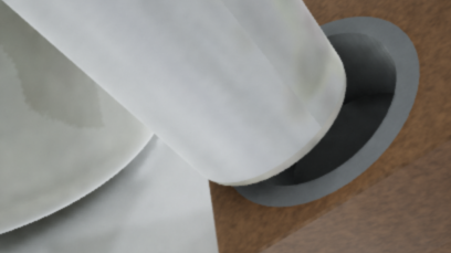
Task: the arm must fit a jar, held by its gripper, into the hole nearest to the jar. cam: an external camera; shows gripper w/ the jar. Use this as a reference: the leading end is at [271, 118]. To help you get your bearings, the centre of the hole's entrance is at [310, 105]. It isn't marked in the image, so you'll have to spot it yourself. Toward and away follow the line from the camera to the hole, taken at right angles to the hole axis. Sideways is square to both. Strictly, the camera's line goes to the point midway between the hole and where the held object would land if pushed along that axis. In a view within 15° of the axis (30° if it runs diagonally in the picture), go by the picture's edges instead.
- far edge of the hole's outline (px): [272, 70]
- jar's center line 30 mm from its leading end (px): [201, 37]
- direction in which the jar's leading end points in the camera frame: [0.53, 0.59, 0.61]
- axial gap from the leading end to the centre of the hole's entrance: 3 mm
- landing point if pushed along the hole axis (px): [278, 124]
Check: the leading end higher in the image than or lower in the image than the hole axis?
lower
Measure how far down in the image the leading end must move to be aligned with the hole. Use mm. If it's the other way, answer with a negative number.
-10
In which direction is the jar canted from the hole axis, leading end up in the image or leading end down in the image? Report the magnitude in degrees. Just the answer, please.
down, 4.8 deg
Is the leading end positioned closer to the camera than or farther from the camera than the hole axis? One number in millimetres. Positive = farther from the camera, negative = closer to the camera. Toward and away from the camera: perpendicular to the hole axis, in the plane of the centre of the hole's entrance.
4
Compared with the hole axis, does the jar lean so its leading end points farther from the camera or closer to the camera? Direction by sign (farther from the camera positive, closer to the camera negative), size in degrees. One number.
-4.3
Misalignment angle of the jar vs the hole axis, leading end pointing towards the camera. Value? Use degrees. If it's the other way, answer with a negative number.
4.3
